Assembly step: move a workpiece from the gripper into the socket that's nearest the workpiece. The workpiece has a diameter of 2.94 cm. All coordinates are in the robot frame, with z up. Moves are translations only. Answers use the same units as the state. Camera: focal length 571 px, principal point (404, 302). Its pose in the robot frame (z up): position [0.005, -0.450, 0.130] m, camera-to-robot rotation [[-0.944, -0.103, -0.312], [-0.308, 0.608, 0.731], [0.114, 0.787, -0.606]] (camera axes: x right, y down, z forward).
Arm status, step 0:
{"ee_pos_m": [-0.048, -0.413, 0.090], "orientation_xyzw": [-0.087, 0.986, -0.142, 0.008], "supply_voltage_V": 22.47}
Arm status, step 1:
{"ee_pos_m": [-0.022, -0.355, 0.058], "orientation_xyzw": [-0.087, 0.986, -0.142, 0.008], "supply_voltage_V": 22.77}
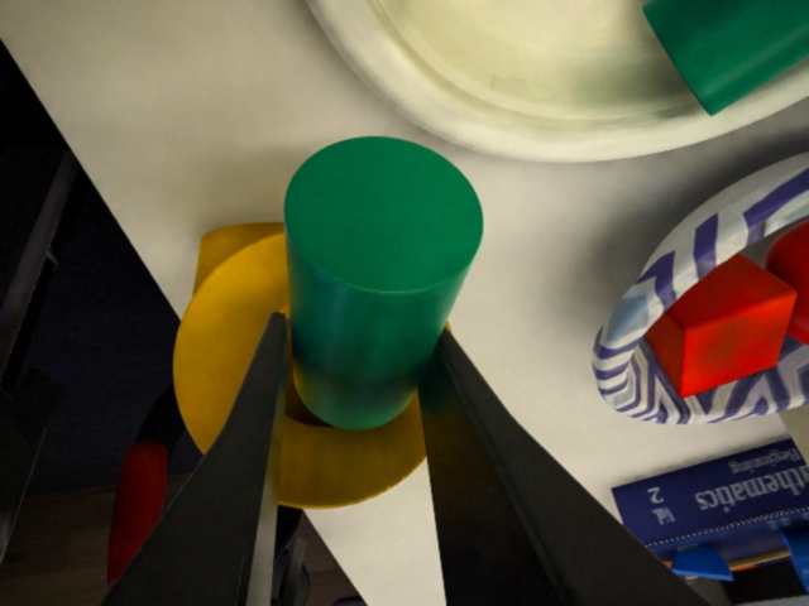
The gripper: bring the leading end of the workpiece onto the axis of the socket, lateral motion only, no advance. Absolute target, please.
[-0.015, -0.356, 0.055]
